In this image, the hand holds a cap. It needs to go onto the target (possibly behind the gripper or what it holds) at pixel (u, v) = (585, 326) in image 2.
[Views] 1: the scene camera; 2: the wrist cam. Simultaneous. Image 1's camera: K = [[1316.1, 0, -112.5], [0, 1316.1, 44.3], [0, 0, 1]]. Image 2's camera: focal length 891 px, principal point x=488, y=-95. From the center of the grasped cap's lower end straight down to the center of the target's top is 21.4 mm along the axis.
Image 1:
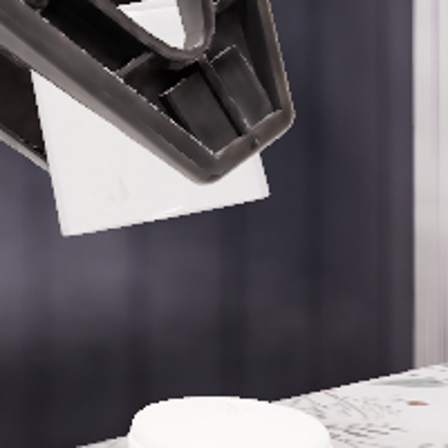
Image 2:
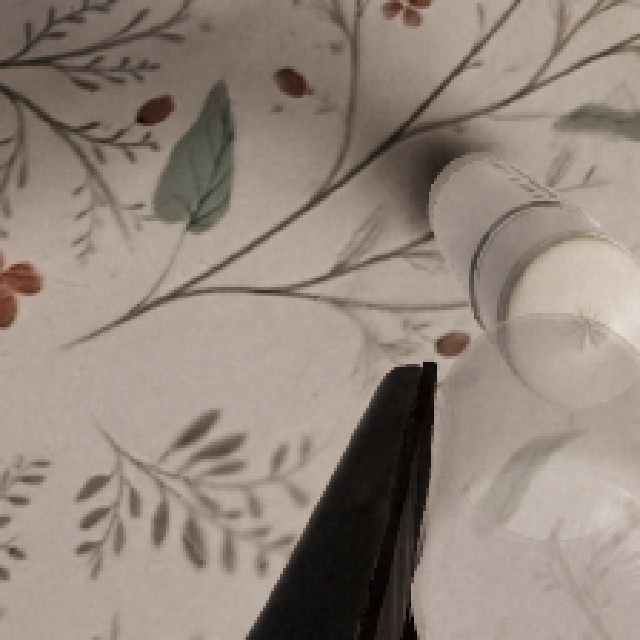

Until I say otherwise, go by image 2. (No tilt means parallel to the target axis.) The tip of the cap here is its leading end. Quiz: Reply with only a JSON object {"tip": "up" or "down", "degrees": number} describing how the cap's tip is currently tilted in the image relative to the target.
{"tip": "up", "degrees": 9}
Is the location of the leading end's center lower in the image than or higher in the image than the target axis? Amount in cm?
lower, 0.39 cm
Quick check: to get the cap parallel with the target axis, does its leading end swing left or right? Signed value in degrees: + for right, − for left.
-12
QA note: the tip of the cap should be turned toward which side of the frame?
Left
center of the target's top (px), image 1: x=228, y=407
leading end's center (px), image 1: x=165, y=216
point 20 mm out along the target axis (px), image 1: x=228, y=238
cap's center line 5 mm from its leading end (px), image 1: x=156, y=177
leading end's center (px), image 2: x=551, y=428
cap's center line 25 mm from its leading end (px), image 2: x=560, y=604
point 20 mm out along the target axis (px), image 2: x=633, y=380
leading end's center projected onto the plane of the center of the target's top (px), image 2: x=513, y=361
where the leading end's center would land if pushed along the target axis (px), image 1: x=165, y=387
